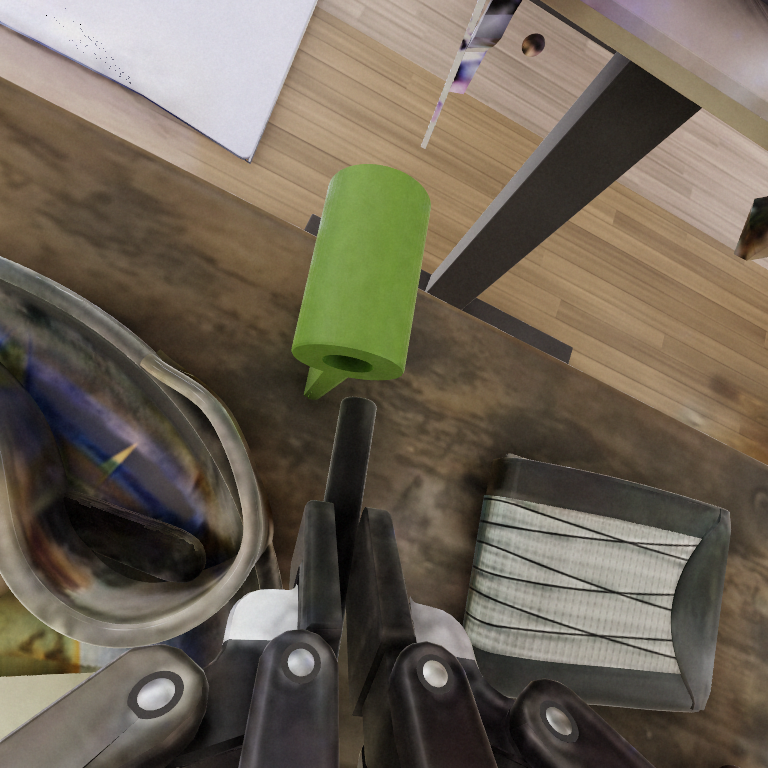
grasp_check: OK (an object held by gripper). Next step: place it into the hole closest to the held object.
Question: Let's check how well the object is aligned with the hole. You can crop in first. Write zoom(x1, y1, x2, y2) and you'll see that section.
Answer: zoom(270, 320, 560, 610)
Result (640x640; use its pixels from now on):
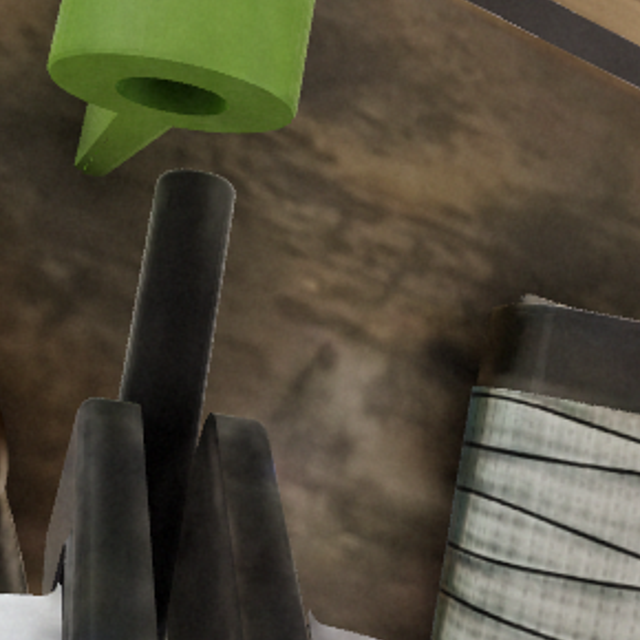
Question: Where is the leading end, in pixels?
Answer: [197, 176]
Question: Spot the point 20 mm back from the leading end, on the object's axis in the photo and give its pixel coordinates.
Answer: [171, 336]
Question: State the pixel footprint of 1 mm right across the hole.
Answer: 8.0
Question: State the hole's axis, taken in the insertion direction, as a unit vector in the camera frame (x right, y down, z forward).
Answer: [0.17, -0.96, 0.23]
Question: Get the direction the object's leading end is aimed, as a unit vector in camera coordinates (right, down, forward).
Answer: [0.15, -0.95, 0.26]
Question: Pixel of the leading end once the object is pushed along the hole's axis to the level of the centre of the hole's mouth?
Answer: [210, 109]
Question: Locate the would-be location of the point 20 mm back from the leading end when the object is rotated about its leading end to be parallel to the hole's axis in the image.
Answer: [168, 336]
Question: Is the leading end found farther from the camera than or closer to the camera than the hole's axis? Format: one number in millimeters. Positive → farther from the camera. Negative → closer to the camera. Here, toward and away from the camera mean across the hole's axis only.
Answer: 2
